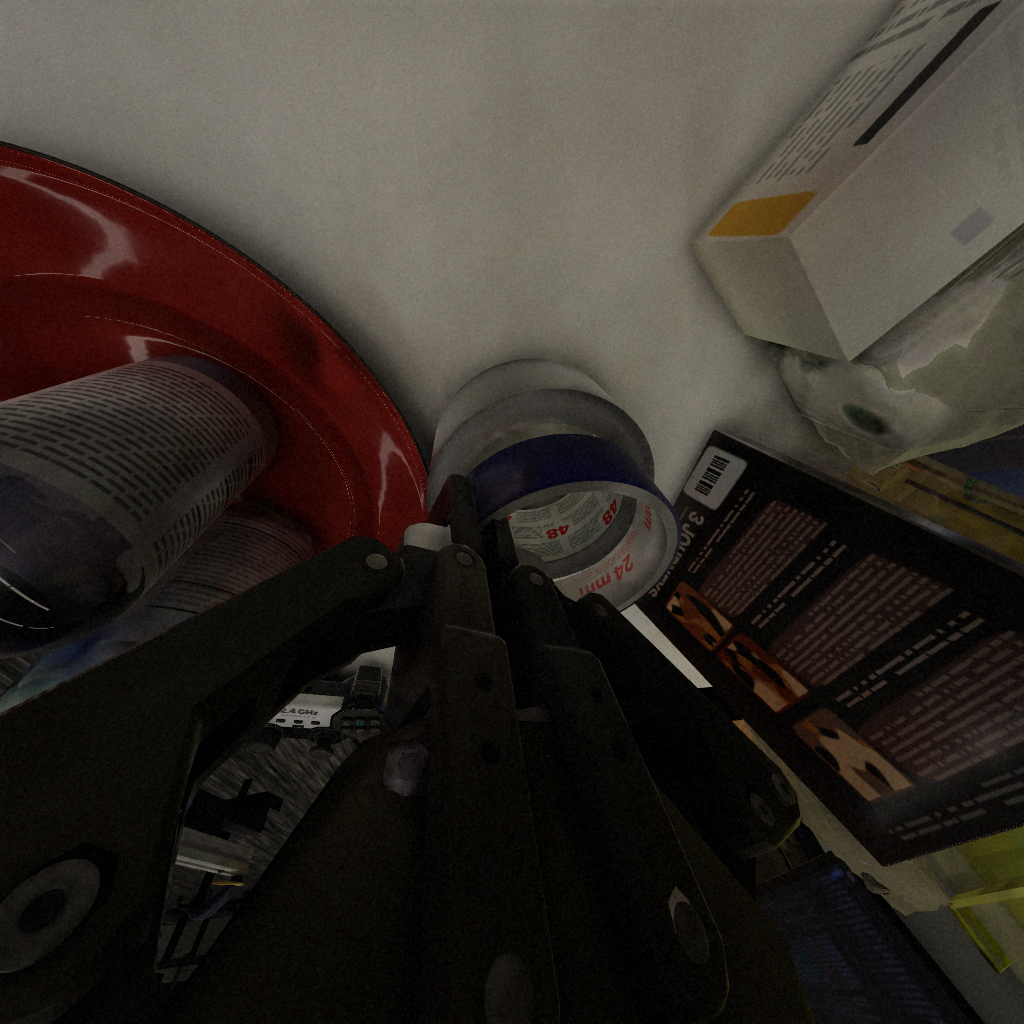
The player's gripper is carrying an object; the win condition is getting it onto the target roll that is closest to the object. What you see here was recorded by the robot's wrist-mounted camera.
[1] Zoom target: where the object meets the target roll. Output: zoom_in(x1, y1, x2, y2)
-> zoom_in(320, 200, 790, 670)
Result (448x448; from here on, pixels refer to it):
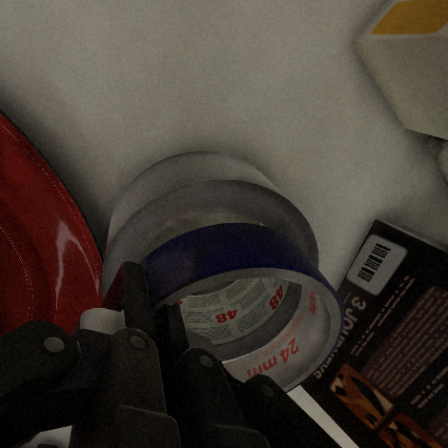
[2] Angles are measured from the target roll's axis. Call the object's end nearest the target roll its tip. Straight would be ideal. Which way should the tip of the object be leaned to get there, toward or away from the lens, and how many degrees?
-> Away from the lens, 7°
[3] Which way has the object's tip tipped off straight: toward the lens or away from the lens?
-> Toward the lens, by 7°.
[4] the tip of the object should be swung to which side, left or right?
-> right
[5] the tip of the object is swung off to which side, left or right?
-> left
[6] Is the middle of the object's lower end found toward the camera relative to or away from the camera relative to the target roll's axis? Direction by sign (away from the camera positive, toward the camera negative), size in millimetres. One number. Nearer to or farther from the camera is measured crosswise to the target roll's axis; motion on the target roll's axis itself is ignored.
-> 0
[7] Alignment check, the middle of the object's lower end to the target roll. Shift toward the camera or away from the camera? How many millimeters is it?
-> 0 mm
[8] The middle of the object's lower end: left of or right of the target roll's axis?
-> Left
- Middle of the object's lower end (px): [216, 312]
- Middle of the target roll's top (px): [212, 289]
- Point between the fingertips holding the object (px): [136, 290]
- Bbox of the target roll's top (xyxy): [101, 180, 319, 363]
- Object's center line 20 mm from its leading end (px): [229, 347]
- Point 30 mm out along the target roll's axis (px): [225, 331]
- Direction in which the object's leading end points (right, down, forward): [-0.17, -0.66, 0.74]
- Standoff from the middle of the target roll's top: 17 mm
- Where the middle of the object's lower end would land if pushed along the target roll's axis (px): [210, 289]
